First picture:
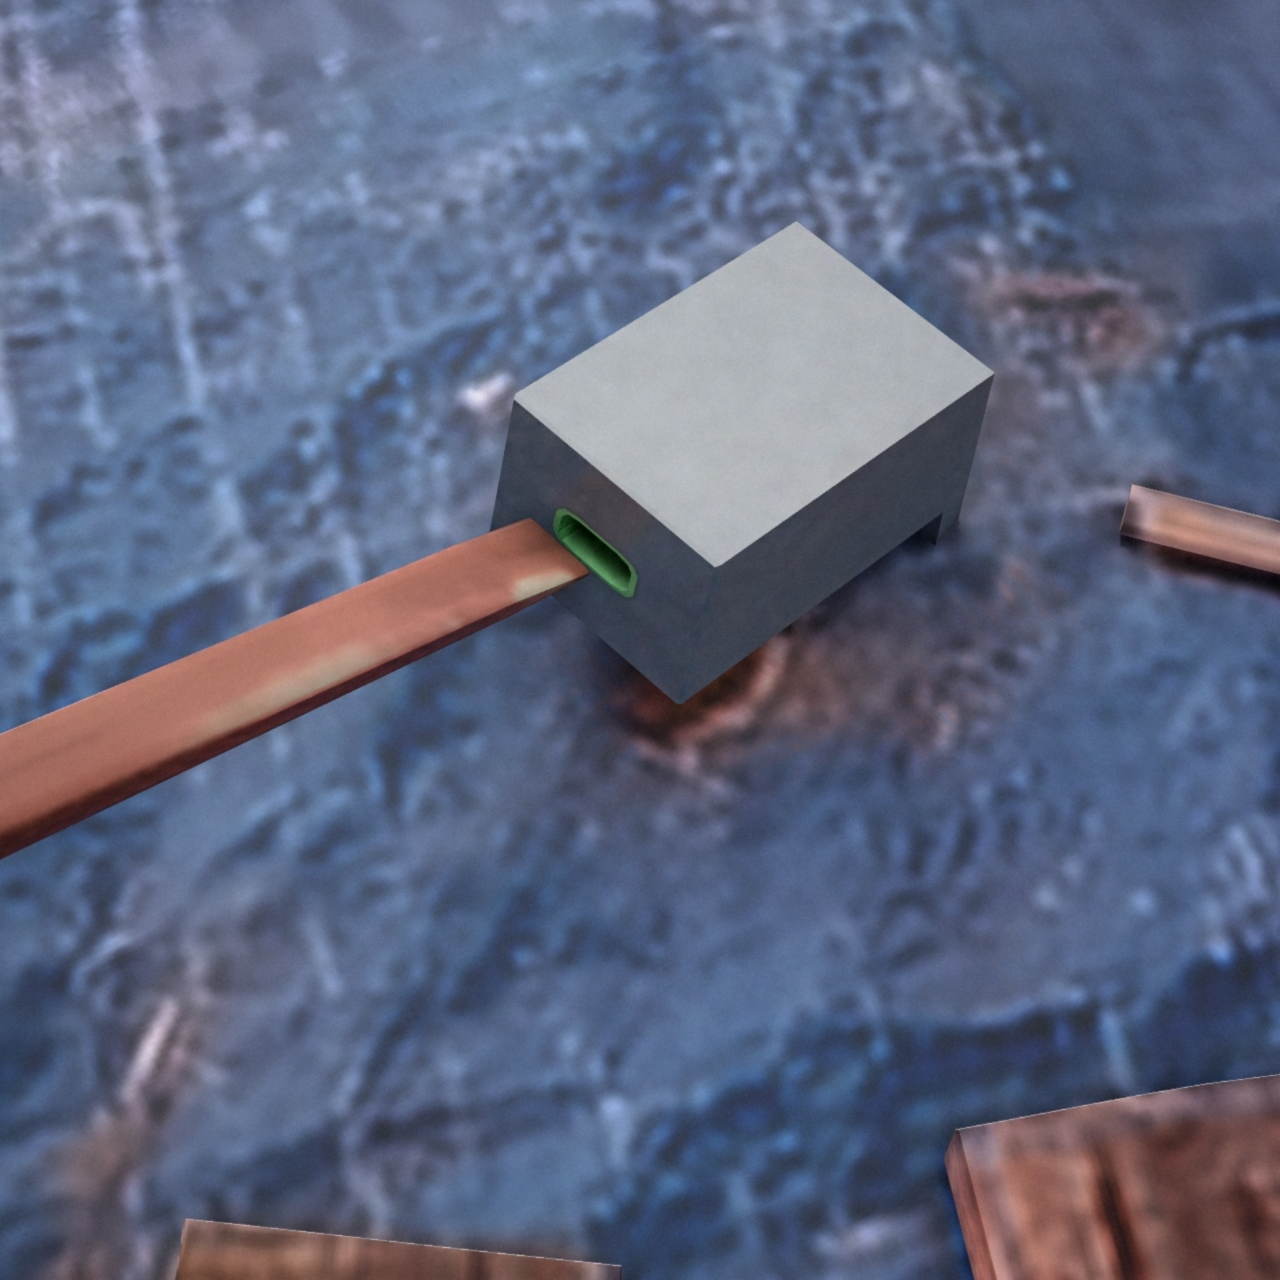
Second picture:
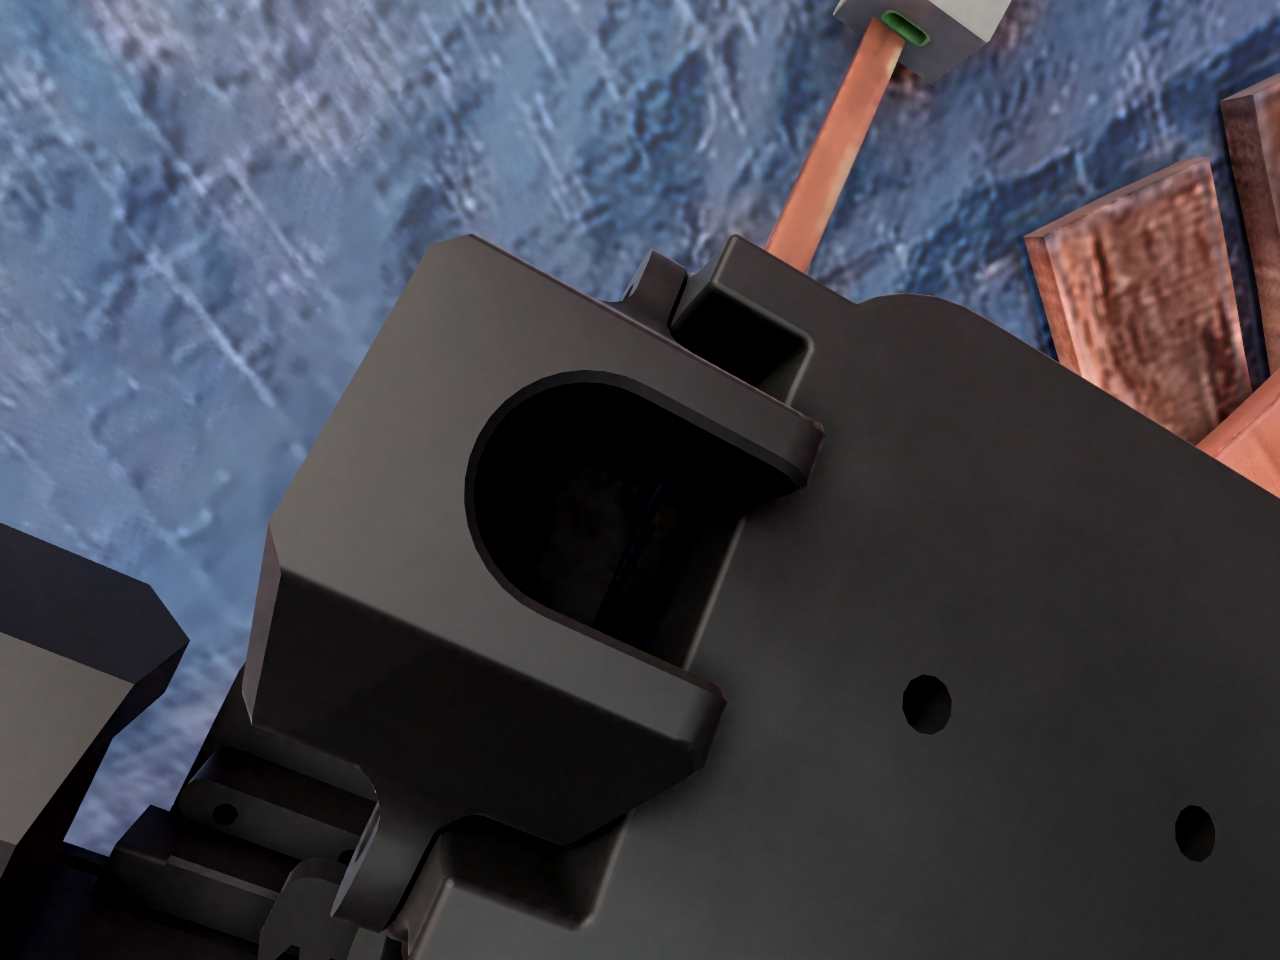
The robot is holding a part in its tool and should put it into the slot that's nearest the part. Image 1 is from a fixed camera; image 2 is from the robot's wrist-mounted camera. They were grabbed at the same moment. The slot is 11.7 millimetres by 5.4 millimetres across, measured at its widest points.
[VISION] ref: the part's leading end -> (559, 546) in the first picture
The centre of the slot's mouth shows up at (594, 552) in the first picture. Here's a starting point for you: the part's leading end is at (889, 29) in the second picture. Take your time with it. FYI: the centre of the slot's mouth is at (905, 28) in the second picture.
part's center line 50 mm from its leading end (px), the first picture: (250, 682)
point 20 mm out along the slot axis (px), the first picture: (472, 634)
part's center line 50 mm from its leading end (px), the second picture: (815, 186)
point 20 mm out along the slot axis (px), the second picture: (867, 98)
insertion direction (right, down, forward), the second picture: [0.47, -0.88, -0.03]
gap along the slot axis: 2.4 mm
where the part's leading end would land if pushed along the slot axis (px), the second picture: (893, 21)
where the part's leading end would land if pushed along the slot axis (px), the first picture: (573, 536)
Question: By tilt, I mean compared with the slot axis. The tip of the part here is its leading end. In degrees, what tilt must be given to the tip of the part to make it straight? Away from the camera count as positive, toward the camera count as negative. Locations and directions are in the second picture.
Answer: -14.0°
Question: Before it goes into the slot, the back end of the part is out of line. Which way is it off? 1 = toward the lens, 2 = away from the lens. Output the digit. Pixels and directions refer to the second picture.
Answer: 1
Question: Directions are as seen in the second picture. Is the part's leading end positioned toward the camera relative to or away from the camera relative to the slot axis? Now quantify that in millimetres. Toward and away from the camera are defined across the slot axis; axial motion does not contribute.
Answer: toward, 0.3 mm
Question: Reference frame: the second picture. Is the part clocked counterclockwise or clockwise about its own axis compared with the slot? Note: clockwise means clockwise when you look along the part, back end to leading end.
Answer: clockwise
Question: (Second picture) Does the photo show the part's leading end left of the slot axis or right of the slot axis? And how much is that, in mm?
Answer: left, 3.5 mm
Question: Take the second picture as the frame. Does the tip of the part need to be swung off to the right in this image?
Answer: Yes.
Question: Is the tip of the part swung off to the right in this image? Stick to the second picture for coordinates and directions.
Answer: No.
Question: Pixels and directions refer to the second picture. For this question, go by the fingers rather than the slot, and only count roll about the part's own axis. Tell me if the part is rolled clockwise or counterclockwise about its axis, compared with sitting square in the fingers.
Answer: clockwise
